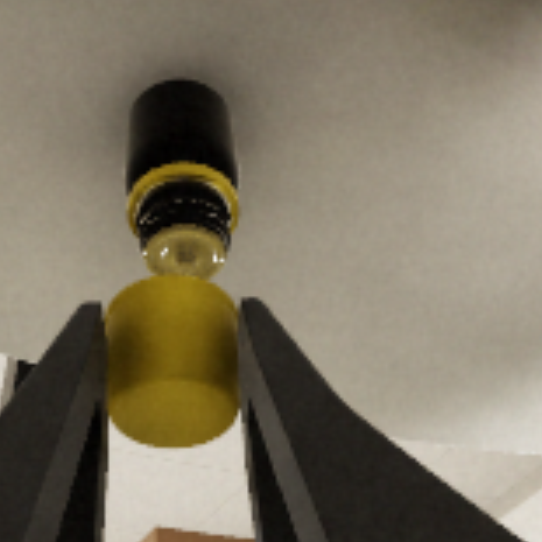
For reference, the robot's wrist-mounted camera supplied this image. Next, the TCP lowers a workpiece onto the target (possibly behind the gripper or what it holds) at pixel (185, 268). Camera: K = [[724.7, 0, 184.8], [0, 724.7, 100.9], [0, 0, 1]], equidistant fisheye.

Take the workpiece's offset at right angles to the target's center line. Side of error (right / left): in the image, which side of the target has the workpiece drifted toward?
Left
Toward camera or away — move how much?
7 mm away from the camera.
